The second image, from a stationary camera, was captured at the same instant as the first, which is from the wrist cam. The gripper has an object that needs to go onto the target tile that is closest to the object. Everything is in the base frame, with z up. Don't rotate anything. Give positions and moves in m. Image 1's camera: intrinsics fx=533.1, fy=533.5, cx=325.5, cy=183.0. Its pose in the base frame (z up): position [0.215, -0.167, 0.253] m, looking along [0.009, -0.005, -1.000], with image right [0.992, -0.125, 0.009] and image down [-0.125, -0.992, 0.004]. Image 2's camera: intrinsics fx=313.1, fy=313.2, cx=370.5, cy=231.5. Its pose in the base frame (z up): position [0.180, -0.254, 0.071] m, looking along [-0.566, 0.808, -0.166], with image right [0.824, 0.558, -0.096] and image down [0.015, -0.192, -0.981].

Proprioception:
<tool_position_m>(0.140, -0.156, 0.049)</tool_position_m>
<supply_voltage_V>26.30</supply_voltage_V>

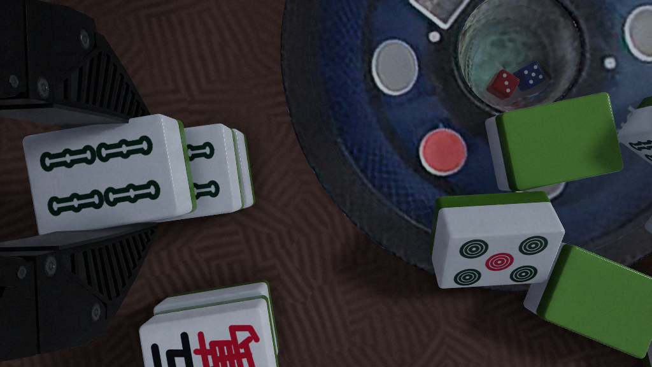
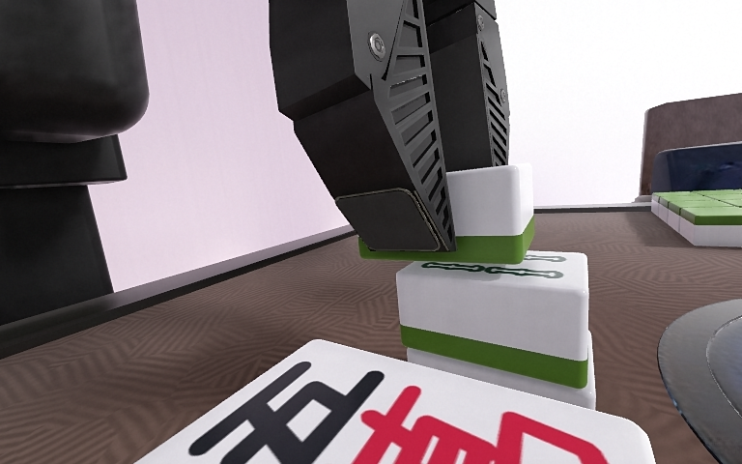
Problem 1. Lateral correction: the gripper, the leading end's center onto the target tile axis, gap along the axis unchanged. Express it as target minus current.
(0.014, -0.002, 0.000)
